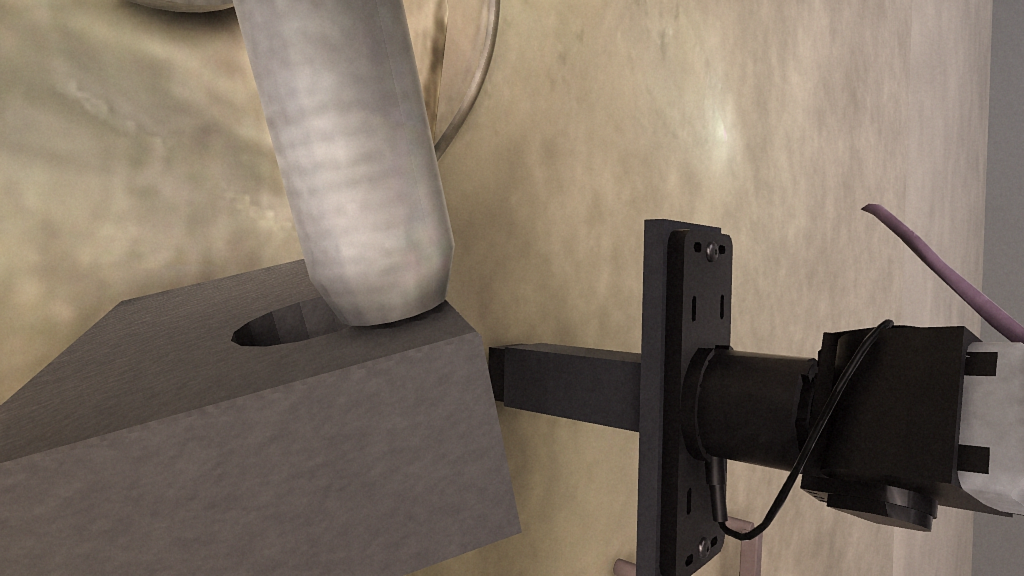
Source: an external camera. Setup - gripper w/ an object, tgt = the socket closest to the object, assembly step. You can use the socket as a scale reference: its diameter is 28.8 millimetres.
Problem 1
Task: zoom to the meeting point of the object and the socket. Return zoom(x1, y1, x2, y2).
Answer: zoom(220, 10, 740, 530)
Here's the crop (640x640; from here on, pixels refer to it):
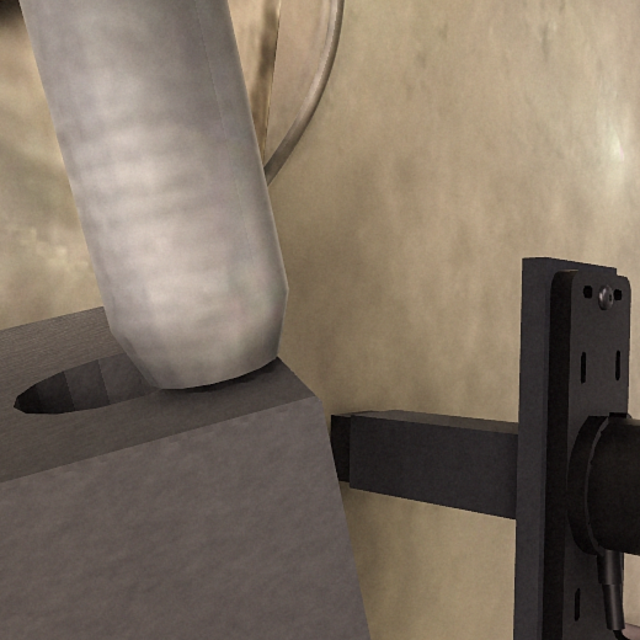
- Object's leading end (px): x=214, y=364
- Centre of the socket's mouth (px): x=117, y=375
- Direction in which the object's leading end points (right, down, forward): [0.18, 0.95, 0.26]
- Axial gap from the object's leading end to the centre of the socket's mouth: 1.2 mm
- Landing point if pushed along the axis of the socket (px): x=216, y=373
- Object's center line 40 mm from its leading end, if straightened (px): x=140, y=57
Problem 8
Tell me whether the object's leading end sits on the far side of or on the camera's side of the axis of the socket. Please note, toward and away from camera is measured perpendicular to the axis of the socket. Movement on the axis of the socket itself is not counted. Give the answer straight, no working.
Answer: Camera's side
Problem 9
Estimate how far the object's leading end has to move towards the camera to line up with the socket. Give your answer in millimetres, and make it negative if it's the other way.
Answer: -12.5
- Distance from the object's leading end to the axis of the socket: 18.1 mm
